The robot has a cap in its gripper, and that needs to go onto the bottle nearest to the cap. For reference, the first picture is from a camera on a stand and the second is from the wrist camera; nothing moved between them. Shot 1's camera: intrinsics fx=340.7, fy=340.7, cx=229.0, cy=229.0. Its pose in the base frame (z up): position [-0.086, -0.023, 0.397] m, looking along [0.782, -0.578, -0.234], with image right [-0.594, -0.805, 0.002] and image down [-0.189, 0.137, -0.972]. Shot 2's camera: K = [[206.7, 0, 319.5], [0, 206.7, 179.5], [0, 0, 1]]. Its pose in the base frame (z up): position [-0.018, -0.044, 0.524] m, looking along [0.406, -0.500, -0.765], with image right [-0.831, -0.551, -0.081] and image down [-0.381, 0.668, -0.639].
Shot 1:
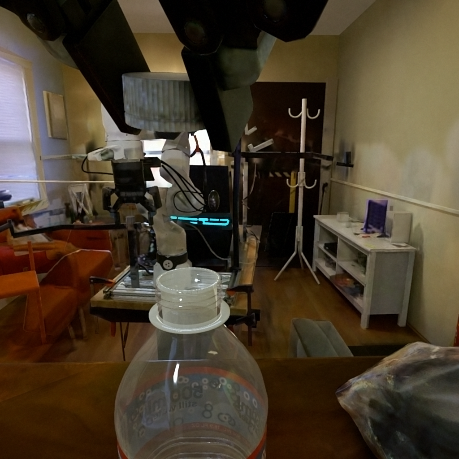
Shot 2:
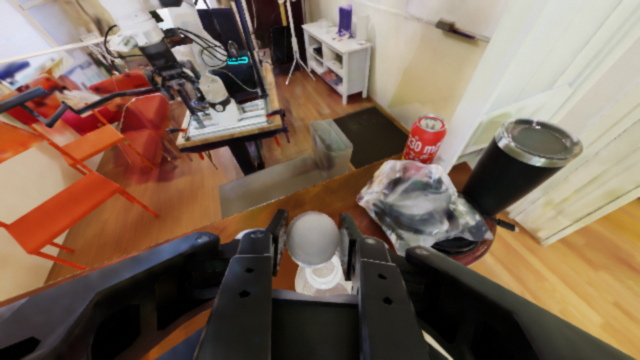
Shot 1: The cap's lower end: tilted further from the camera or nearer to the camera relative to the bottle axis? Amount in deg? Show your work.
If it were straight, the cap would be seen about 94° from end-on
It's seen about 79° from end-on
Its top leans 94 - 79 = 15° nearer to the camera, so its lower end points further from the camera
Answer: Further, 15°
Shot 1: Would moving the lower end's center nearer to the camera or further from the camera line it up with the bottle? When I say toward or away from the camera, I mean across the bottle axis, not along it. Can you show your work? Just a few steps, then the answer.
Shot 1: lower end at (172, 122), bottle at (188, 278)
Shot 2: lower end at (312, 241), bottle at (322, 264)
Let g be the gap along the axis, d the offset away from shot 1's camera, and s the offset to the right in shot 1
s ≈ -4.2 mm
In shot 1 it looks 52.4 mm out along the axis: 0.93 g + 0.37 d + 0.01 s = 52.4
In shot 2 it looks 13.6 mm out along the axis: 0.31 g + 0.91 d + 0.26 s = 13.6
Solving: g = 57.8 mm, d = -3.5 mm
Answer: Further
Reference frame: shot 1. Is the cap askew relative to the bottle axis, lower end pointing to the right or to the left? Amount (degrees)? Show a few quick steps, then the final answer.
Lower end at (172, 122)
10 mm back along its center line: (170, 90)
If it were straight, that would be at (170, 91)
The difference has a component of 0.2 px to the right
At about 3.09 px/mm, that's 0.2 / 3.09 = 0.1 mm
Its top leans asin(0.1 / 10) = 1° that way, so its lower end points to the left
Answer: Left, 1°
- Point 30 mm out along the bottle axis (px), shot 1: (186, 201)
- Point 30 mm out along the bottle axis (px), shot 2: (319, 250)
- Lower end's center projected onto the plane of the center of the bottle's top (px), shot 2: (320, 270)
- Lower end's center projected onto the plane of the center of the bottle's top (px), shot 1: (177, 282)
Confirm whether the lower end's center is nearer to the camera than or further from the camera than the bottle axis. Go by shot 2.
Nearer
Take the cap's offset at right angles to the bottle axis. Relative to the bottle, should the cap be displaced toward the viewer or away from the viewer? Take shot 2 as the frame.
Away from the viewer
